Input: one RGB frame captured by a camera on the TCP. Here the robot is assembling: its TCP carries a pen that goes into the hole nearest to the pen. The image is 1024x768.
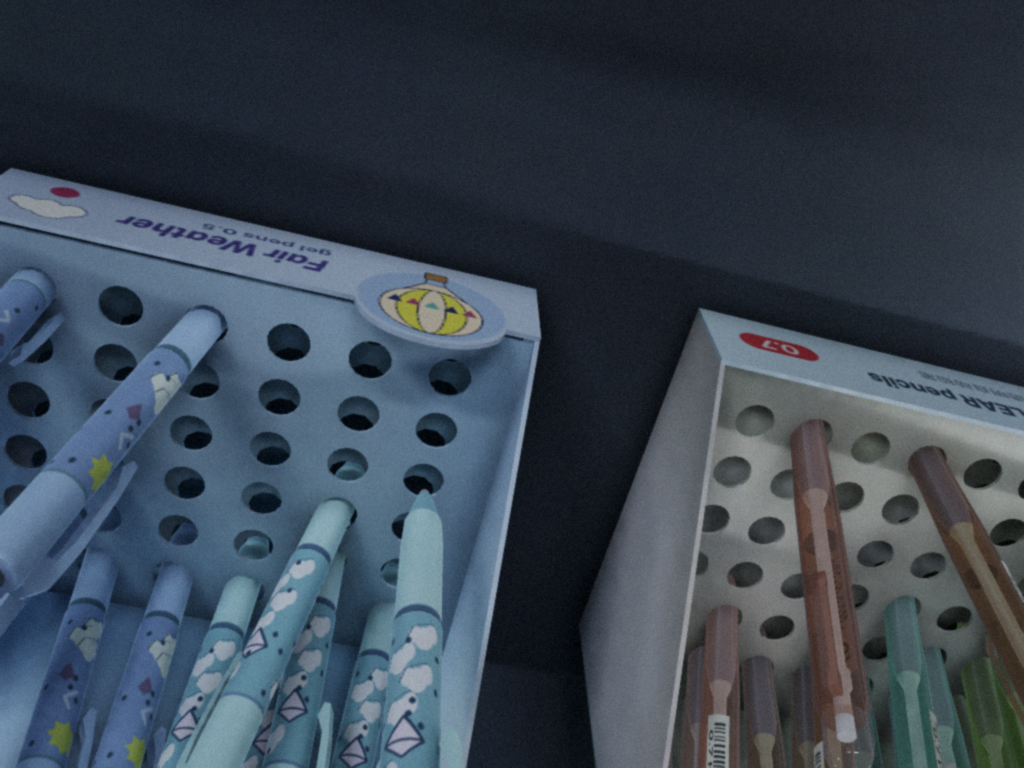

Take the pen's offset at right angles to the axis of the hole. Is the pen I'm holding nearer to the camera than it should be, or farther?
It's farther than it should be.
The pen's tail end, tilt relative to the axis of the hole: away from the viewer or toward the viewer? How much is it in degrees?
1 degree away
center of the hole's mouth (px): (436, 430)
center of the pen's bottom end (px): (424, 492)
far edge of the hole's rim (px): (435, 448)
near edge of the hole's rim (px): (437, 412)
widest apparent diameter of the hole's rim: 42 px
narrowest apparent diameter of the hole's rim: 36 px
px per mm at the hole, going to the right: 3.6
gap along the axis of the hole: 2.54 cm
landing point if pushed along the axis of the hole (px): (427, 442)
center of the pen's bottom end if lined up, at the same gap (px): (433, 480)
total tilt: 1 degree
